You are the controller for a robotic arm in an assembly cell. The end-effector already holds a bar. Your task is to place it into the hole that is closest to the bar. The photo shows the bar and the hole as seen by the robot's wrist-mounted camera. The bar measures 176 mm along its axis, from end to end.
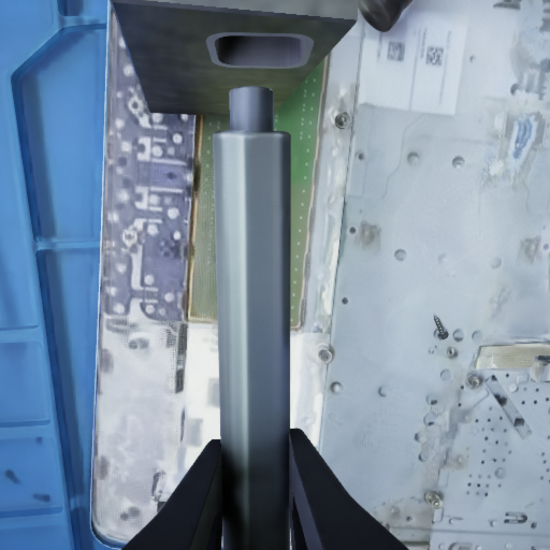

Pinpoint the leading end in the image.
(251, 91)

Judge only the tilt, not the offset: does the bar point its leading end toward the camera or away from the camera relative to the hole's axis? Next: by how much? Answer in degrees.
1° toward

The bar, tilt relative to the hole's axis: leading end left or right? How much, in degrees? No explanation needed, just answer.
0°

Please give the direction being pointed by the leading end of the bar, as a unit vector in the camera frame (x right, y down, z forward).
[0.00, -0.99, -0.16]

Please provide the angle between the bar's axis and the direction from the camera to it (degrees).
77

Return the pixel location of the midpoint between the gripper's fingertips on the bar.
(256, 453)

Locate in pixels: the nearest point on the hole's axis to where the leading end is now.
(260, 91)

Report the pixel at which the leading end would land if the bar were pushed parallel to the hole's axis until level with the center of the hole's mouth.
(251, 51)

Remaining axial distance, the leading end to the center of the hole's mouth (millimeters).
8 mm
